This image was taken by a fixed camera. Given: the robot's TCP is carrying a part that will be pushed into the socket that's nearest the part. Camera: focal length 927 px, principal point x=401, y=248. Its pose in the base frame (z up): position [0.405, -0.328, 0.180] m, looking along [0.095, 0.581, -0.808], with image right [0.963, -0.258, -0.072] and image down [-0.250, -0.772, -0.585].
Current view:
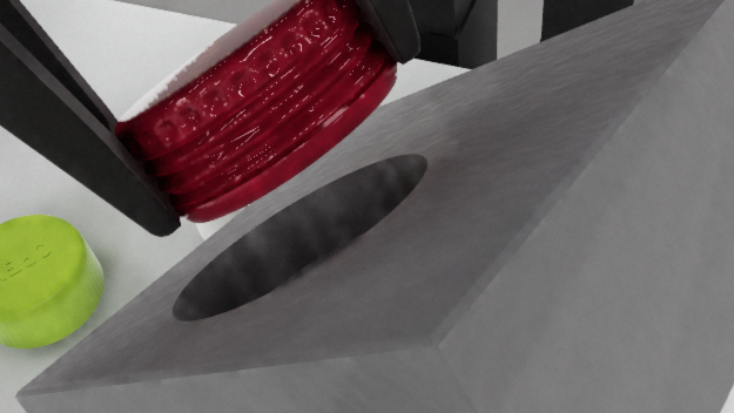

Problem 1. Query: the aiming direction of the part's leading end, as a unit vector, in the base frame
[0.37, -0.53, -0.77]

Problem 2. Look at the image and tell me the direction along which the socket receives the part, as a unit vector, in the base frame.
[0.29, -0.59, -0.75]

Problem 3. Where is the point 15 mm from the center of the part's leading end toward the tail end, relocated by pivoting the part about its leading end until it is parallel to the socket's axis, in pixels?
x=236, y=53

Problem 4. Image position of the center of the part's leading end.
x=292, y=145

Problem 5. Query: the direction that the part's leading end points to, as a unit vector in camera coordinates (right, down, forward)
[0.54, 0.76, 0.35]

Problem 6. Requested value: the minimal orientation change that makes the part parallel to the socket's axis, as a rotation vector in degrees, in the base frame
[-3, 3, -4]

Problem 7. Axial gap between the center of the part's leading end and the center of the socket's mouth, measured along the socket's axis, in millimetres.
11.4 mm

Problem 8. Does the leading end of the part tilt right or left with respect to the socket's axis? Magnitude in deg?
Right, 5°

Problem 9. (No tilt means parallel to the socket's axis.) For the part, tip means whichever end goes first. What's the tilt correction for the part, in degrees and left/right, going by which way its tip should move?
5° left

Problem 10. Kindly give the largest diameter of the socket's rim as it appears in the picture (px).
298 px

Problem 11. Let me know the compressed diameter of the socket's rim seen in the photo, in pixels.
66 px

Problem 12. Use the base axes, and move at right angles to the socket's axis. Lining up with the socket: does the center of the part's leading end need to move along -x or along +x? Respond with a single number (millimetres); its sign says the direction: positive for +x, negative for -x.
-5.7

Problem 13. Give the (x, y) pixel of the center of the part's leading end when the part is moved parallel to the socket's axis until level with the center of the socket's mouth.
x=333, y=210

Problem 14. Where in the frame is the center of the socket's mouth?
x=298, y=232

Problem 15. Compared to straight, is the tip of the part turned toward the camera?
No
